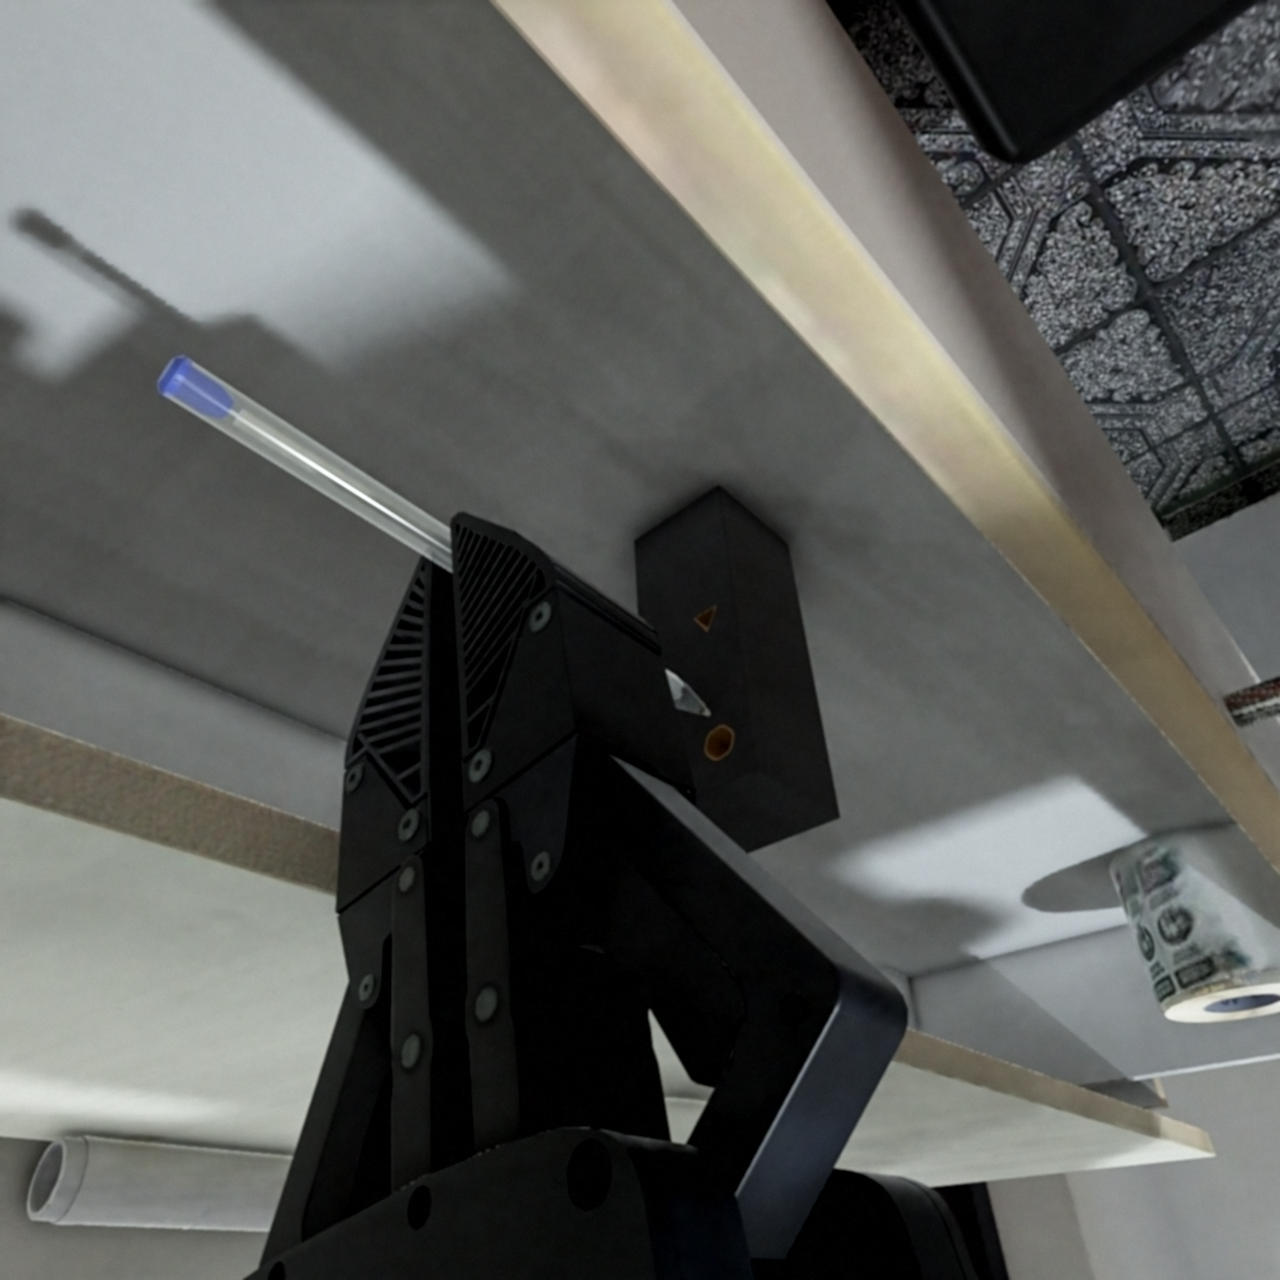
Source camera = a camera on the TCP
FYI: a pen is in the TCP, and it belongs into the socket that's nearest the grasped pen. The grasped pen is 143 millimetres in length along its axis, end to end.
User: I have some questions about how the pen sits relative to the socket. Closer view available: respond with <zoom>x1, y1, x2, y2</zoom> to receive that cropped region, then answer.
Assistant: <zoom>640, 670, 800, 830</zoom>
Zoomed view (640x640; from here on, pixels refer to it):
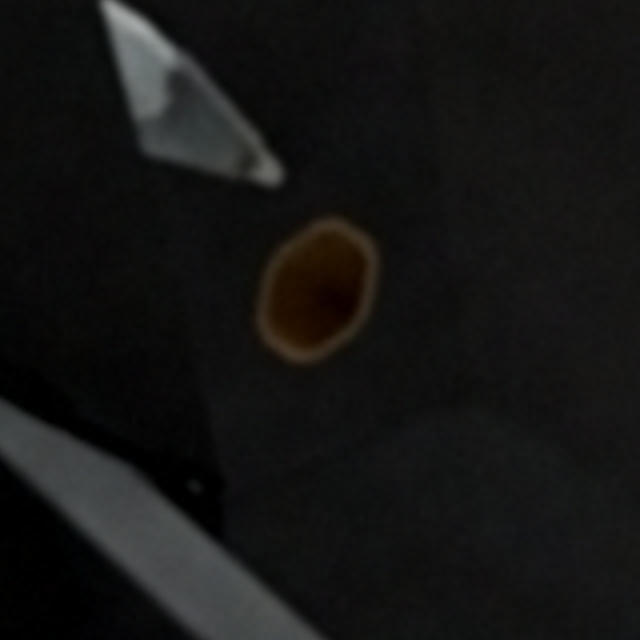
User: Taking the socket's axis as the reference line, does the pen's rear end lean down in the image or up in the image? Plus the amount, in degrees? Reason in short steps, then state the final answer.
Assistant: Leading end at (275, 176)
10 mm back along its center line: (175, 113)
If it were straight, that would be at (177, 116)
The difference has a component of 2.3 px up in the image
At about 15.84 px/mm, that's 2.3 / 15.84 = 0.1 mm
Its rear end leans asin(0.1 / 10) = 1° that way, so its leading end points down in the image
Final answer: up, 1°
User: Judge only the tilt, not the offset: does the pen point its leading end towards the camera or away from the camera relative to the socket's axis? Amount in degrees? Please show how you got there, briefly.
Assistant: If it were straight, the pen would be seen about 46° from end-on
It's seen about 48° from end-on
Its rear end leans 48 - 46 = 2° away from the camera, so its leading end points towards the camera
Final answer: towards, 2°
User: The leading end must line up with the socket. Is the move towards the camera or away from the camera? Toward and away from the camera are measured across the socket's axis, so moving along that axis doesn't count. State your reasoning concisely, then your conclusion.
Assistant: Leading end at (275, 176), socket at (316, 290)
Gap along the axis ≈ 14.2 mm
Pushed straight in, it lands at (407, 256)
Its miss has a component of 61.1 px towards the camera
Scale that way ≈ 10.63 px/mm
Offset = 61.1 / 10.63 = 5.7 mm
Final answer: away
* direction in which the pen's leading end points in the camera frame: [0.68, 0.45, 0.59]
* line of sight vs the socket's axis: 45°
